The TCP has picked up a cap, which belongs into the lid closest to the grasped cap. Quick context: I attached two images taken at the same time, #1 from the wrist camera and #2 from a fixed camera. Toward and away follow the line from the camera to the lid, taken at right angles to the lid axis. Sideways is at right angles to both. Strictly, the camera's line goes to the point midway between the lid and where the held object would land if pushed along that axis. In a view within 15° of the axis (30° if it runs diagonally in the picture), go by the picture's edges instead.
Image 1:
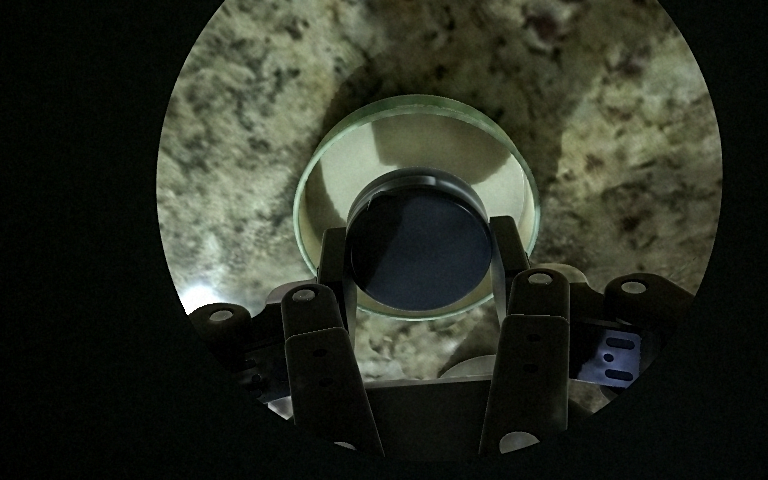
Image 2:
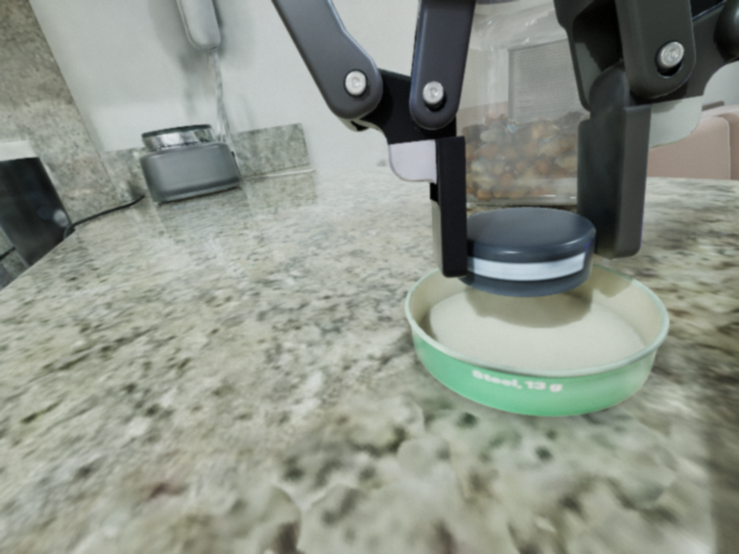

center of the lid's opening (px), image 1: [416, 225]
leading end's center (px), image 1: [416, 228]
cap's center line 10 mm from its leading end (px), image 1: [418, 248]
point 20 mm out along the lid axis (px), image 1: [417, 262]
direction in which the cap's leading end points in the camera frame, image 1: [0.01, -0.55, 0.83]
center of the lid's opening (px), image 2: [518, 295]
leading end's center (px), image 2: [516, 266]
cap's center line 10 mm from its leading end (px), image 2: [518, 237]
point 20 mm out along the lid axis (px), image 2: [521, 236]
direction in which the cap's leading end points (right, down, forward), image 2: [0.15, 0.89, 0.43]
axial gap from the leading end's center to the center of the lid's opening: 8 mm
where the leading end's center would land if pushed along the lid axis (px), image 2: [516, 289]
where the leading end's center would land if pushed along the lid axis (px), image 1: [416, 213]

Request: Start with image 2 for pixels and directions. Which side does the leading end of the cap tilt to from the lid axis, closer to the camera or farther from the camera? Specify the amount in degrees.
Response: farther, 1 degree

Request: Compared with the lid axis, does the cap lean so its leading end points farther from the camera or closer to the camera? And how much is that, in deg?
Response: farther, 1 degree

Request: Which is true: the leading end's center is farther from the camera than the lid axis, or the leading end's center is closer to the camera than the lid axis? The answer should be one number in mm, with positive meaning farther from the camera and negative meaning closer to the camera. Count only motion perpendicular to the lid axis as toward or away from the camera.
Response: 4

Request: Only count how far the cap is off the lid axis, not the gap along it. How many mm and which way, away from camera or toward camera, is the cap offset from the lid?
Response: 4 mm away from the camera.

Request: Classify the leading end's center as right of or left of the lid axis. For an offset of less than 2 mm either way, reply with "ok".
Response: ok
